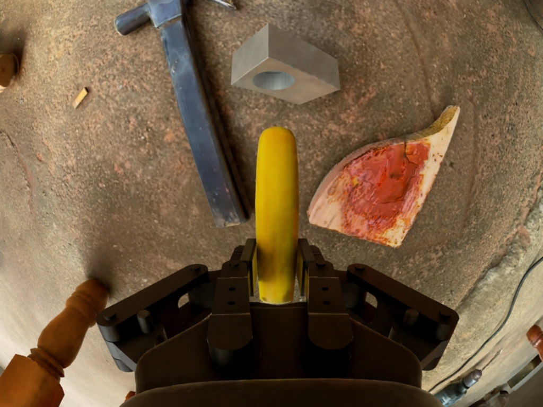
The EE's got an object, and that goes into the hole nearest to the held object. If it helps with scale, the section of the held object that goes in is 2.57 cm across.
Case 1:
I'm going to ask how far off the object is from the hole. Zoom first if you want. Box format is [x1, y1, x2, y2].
[180, 10, 440, 270]
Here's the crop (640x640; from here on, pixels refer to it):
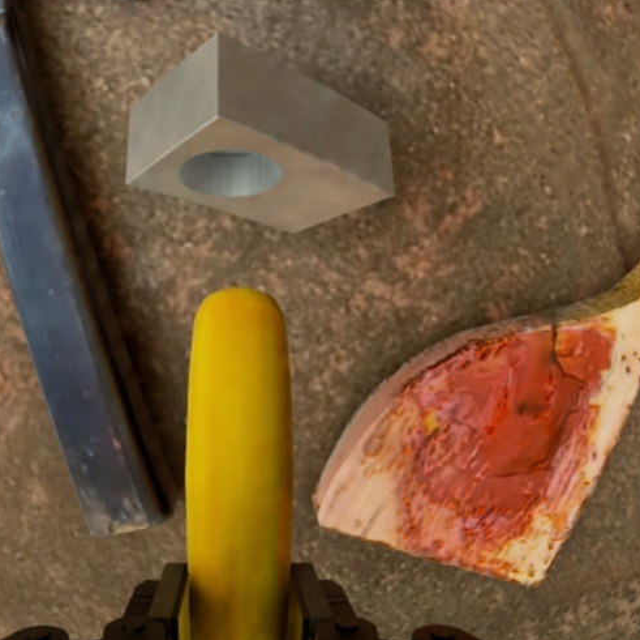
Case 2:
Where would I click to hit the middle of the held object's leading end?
(240, 296)
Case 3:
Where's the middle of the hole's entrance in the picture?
(230, 174)
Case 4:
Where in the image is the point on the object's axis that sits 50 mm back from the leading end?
(239, 475)
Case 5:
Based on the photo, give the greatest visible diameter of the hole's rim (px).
104 px
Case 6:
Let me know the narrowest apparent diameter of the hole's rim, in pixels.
47 px
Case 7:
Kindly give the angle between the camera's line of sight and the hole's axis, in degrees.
62.2°
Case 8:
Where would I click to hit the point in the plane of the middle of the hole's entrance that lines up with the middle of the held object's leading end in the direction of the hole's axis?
(239, 192)
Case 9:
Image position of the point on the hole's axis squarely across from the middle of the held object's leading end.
(230, 285)
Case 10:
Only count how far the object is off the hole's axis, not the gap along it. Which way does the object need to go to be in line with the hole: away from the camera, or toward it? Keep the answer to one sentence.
It needs to go toward the camera.
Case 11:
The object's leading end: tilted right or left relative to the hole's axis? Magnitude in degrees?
Right, 0.4°
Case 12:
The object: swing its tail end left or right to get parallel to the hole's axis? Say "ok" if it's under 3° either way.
ok
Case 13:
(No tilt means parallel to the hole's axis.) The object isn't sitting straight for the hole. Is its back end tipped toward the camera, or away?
Toward
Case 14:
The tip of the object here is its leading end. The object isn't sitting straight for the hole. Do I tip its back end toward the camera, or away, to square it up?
Away
